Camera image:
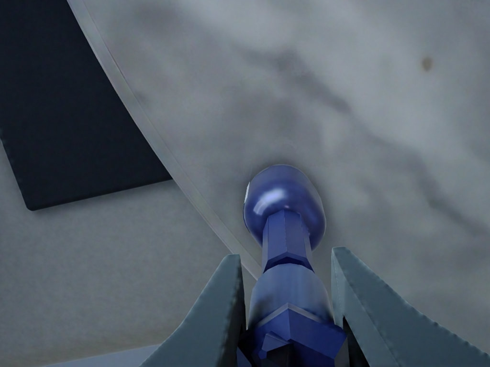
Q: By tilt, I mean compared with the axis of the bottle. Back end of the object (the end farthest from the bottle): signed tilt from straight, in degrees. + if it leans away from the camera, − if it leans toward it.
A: -14.5°
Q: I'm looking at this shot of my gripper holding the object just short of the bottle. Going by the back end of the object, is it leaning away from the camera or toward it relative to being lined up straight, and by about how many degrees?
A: Toward the camera, 14.5°
